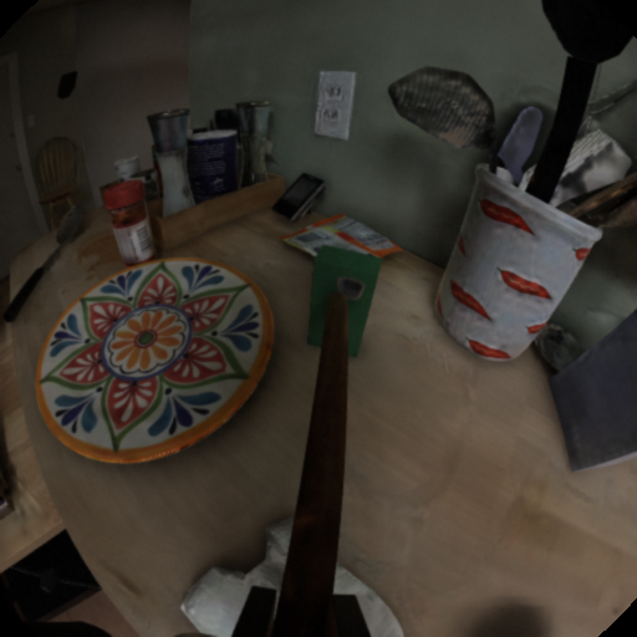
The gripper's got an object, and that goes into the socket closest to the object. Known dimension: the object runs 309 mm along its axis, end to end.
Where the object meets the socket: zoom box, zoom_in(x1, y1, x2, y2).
zoom_in(270, 230, 400, 360)
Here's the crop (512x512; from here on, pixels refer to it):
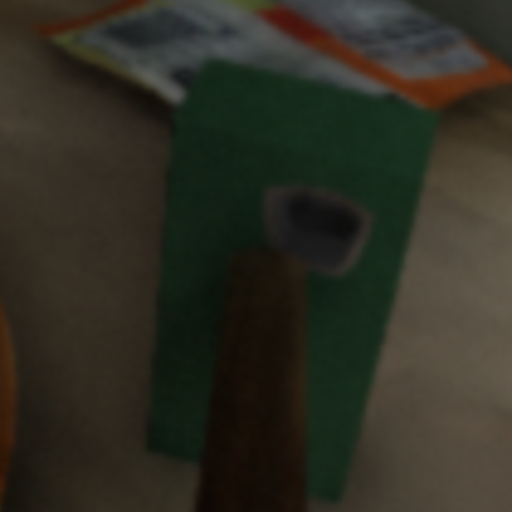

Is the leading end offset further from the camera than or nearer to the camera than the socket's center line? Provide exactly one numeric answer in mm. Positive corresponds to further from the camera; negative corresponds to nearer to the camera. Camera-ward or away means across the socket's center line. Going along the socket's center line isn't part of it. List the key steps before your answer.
Leading end at (265, 275), socket at (314, 230)
Gap along the axis ≈ 8.7 mm
Pushed straight in, it lands at (275, 249)
Its miss has a component of 32.5 px further from the camera
Scale that way ≈ 4.0 px/mm
Offset = 32.5 / 4.0 = 8.1 mm
So: +8.1

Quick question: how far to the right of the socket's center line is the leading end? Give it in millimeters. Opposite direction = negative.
-5.8

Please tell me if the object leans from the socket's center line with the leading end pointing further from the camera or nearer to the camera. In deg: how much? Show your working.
Leading end at (265, 275)
50 mm back along its center line: (253, 428)
If it were straight, that would be at (192, 460)
The difference has a component of 44.2 px nearer to the camera
At about 4.13 px/mm, that's 44.2 / 4.13 = 10.7 mm
Its tail end leans asin(10.7 / 50) = 12° that way, so its leading end points further from the camera
So: 12 degrees further

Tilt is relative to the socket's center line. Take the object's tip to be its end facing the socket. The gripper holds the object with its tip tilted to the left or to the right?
The tip is tilted to the left.
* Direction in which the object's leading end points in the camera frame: [0.09, -0.53, 0.84]
